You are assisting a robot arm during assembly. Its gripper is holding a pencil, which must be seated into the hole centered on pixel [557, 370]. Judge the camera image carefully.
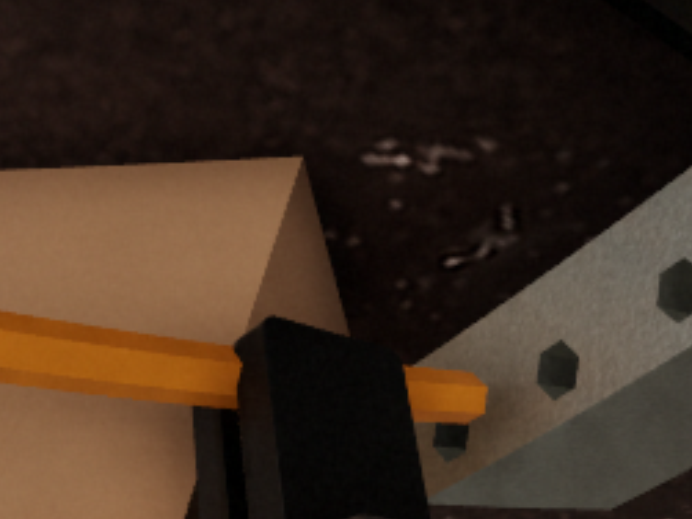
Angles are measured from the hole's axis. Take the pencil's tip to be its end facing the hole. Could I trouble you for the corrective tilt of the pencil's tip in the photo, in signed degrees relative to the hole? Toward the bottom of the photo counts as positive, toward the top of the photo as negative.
+3°

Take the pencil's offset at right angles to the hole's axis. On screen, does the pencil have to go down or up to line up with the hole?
Up

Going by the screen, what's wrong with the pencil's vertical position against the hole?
It's low

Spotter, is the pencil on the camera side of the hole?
No

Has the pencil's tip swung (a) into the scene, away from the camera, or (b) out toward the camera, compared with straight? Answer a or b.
a

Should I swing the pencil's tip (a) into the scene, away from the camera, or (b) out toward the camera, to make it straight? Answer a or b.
b

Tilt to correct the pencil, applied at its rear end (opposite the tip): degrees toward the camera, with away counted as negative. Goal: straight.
-4°
